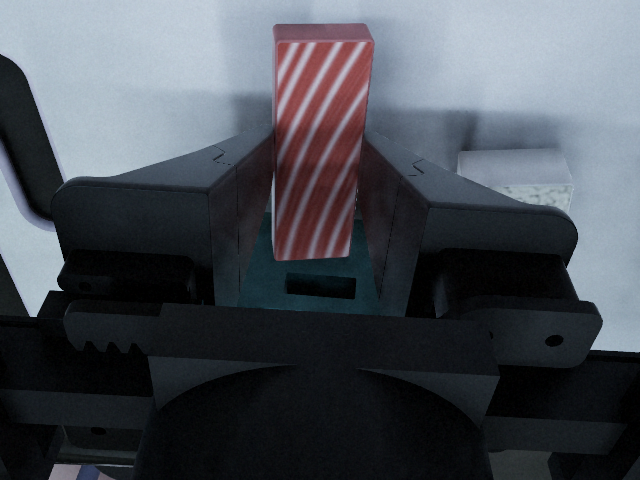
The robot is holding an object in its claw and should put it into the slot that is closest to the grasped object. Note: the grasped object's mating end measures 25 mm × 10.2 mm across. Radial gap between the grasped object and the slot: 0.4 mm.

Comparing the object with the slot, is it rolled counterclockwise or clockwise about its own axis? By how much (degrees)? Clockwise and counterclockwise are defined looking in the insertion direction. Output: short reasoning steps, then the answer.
Across its leading end, its midline runs from [272, 251] to [347, 247]
Matched to the slot, that would run from [273, 245] to [348, 253]
So it's rolled about 13° counterclockwise
Answer: Counterclockwise, 13°
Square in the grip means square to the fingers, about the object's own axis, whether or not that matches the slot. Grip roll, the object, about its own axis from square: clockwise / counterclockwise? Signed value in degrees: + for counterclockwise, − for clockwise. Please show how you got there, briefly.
Across its leading end, its midline runs from [272, 251] to [347, 247]
Square in the fingers, that would run from [272, 247] to [348, 251]
So it's rolled about 9° counterclockwise
Answer: 9
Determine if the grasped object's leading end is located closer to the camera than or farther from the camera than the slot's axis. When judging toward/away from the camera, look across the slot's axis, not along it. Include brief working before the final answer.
Leading end at [310, 249], slot at [320, 285]
Gap along the axis ≈ 22.5 mm
Pushed straight in, it lands at [309, 296]
Its miss has a component of 11.1 px closer to the camera
Scale that way ≈ 2.01 px/mm
Offset = 11.1 / 2.01 = 5.5 mm
Answer: Closer
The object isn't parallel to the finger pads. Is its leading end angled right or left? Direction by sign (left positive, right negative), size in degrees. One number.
-1
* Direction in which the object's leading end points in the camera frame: [-0.05, 0.74, 0.67]
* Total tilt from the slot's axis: 1°
